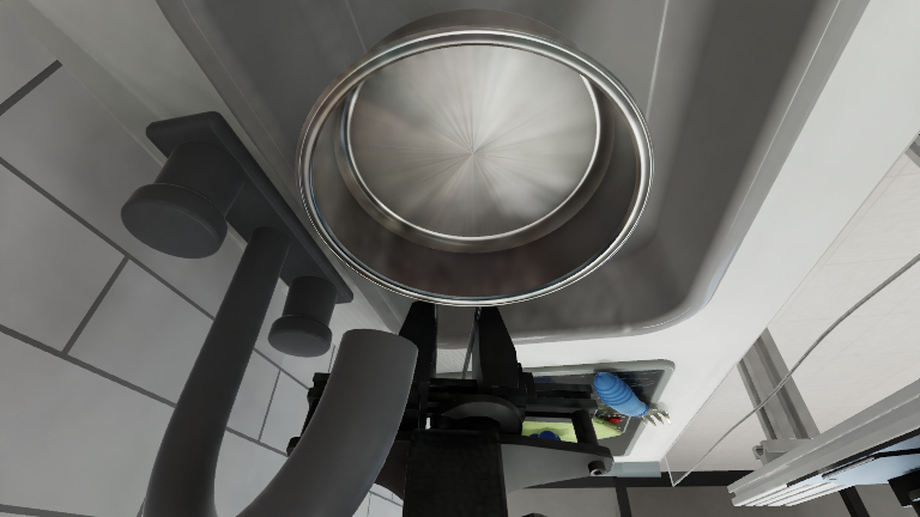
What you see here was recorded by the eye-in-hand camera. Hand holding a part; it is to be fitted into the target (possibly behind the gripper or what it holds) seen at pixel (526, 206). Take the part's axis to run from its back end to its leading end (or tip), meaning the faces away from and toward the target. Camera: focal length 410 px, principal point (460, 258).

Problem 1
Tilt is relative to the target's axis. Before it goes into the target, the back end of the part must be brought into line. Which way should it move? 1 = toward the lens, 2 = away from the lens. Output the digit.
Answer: 2
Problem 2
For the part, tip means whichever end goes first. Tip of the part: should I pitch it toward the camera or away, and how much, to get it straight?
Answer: Toward, 3°
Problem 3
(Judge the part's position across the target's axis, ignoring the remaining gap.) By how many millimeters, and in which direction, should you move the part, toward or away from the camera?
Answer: 31.0 mm away from the camera
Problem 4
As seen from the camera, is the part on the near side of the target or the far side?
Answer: near
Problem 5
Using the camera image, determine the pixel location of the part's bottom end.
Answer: (472, 152)
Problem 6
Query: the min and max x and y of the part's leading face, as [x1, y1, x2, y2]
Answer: [340, 9, 605, 240]
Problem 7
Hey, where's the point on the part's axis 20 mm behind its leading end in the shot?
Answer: (473, 191)
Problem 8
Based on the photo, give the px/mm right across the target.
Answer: 2.6
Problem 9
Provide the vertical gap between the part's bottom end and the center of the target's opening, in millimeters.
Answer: 3.6
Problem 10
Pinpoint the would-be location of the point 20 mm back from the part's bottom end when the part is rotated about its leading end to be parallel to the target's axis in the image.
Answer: (472, 194)
